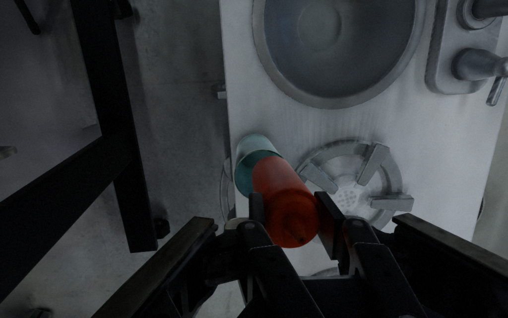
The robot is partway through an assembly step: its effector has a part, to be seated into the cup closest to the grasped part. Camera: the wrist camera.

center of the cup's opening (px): [261, 176]
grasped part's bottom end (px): [272, 175]
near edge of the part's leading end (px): [265, 156]
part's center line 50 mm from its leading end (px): [281, 197]
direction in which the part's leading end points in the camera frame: [-0.06, -0.23, 0.97]
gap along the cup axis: 5.6 mm
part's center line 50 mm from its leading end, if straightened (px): [282, 205]
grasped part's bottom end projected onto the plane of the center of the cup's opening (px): [271, 173]
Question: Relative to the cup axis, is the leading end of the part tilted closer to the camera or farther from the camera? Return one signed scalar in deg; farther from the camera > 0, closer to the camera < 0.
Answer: 7
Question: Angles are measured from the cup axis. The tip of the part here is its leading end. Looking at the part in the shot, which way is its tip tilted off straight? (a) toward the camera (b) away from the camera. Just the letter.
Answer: b
